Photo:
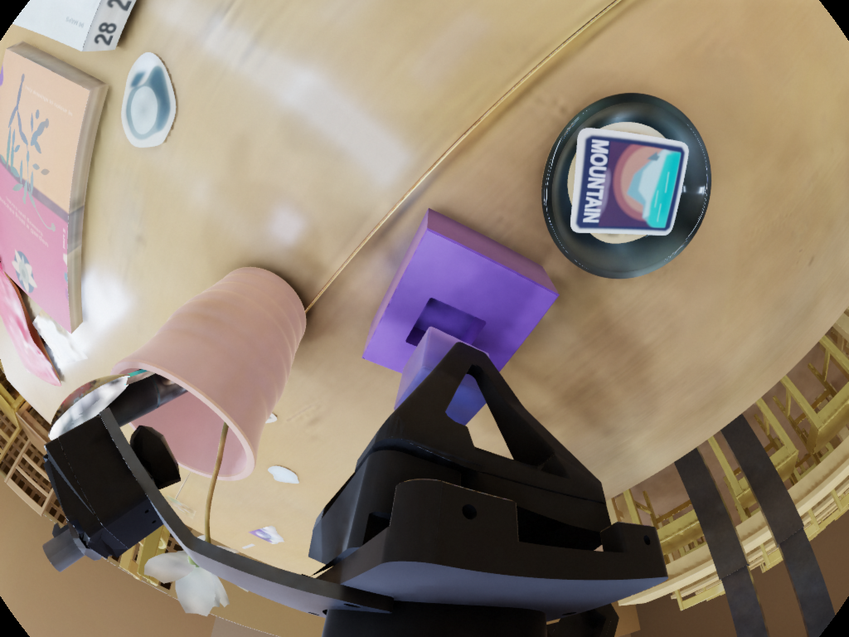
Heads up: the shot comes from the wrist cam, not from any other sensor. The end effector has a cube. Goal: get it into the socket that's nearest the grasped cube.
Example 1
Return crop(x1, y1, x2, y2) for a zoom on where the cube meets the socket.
crop(390, 240, 560, 410)
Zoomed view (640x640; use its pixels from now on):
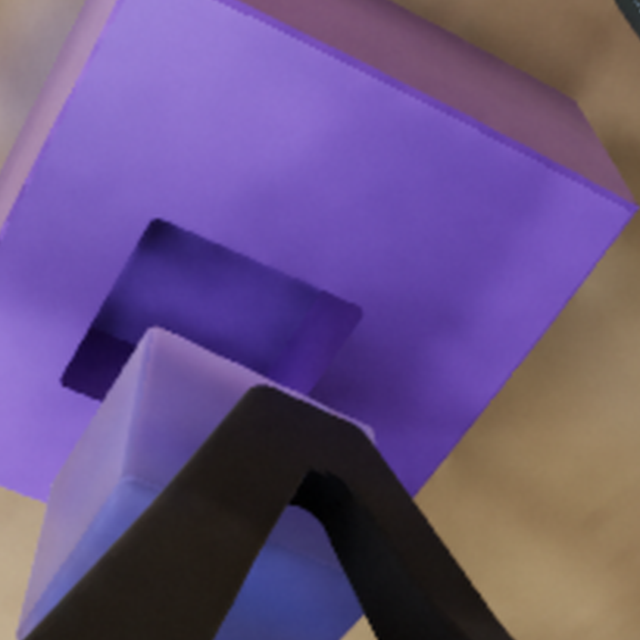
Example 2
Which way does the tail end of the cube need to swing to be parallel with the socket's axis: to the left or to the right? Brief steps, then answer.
Leading end at (209, 456)
10 mm back along its center line: (204, 511)
If it were straight, that would be at (211, 512)
The difference has a component of 6.8 px to the left
At about 8.8 px/mm, that's 6.8 / 8.8 = 0.8 mm
Its tail end leans asin(0.8 / 10) = 5° that way, so its leading end points to the right
So: right
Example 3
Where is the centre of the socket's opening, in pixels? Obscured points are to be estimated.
(209, 348)
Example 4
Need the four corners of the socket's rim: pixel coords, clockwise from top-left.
(153, 215), (367, 310), (258, 464), (56, 384)
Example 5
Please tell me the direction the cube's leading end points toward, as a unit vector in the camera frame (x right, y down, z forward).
[0.11, -0.54, 0.84]
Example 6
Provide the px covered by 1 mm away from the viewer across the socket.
6.1
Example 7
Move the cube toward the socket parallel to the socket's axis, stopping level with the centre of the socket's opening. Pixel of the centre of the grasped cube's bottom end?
(206, 348)
